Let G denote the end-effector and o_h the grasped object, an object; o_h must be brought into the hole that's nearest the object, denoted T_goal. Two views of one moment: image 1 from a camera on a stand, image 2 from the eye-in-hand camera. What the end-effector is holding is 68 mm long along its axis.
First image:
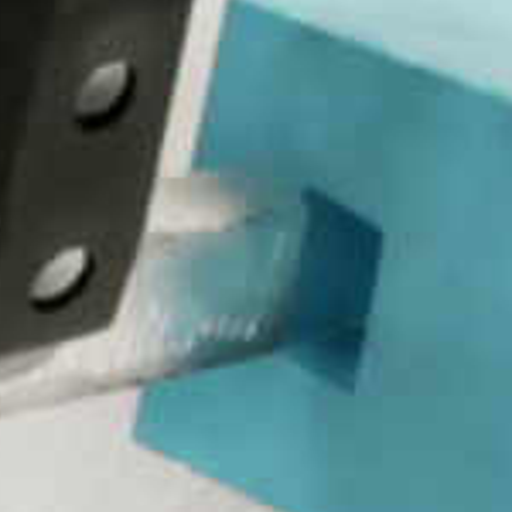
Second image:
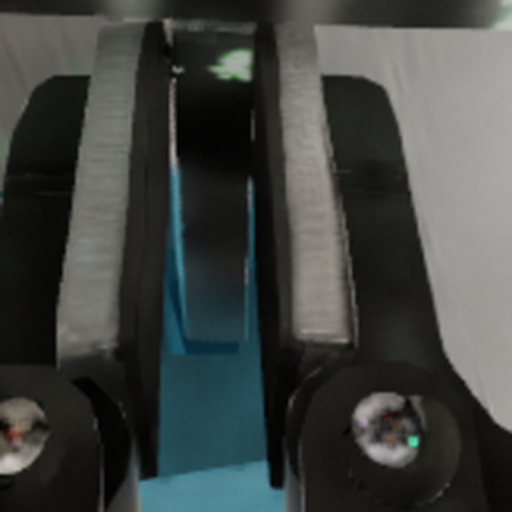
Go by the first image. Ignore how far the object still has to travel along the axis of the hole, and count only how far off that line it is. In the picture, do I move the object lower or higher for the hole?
Move it lower in the picture.
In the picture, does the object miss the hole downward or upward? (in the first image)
It misses upward in the picture.
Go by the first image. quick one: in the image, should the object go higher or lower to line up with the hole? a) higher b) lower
b
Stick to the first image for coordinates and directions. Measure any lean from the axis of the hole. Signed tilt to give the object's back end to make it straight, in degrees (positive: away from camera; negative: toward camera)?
-6°
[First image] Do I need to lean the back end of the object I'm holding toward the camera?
Yes.
